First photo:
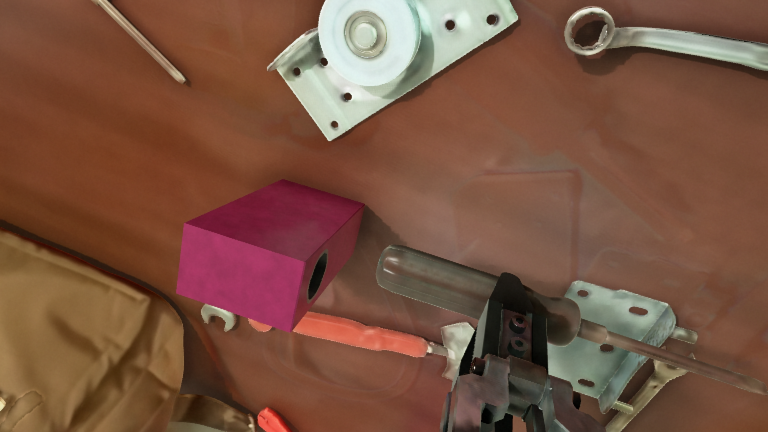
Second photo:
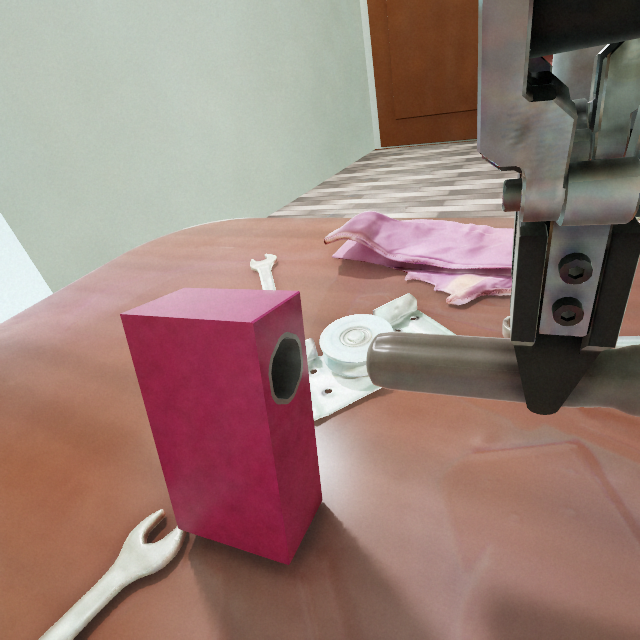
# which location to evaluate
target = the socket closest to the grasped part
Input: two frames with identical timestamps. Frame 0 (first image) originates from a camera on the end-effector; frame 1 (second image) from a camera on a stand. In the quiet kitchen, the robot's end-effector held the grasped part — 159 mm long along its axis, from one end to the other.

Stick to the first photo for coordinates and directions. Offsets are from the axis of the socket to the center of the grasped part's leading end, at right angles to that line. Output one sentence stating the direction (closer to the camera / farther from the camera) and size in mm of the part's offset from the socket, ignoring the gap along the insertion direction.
The part is 5.6 mm closer to the camera.

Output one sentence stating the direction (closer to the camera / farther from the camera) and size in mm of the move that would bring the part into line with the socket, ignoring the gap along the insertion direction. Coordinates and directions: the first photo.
Move it 5.6 mm farther from the camera.

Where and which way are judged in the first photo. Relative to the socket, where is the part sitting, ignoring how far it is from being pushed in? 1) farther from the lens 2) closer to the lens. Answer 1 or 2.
2

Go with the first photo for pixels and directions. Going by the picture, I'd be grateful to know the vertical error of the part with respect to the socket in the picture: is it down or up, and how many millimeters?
Up, 13.9 mm

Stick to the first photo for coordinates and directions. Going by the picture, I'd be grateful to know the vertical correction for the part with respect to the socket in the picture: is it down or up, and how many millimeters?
Down, 13.9 mm
